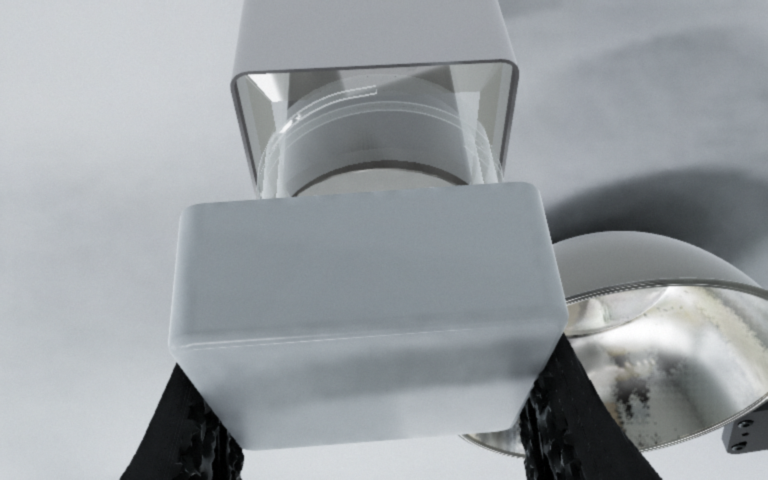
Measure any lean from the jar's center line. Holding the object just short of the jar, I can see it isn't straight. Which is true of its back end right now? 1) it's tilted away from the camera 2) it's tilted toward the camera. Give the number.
1

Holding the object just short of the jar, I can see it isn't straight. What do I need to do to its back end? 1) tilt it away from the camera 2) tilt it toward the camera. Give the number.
2

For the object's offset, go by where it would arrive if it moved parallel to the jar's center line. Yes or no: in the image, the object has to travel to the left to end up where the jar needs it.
No

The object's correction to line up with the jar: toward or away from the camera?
Away

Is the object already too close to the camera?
Yes

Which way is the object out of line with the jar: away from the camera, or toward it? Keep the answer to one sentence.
It is out of line toward the camera.
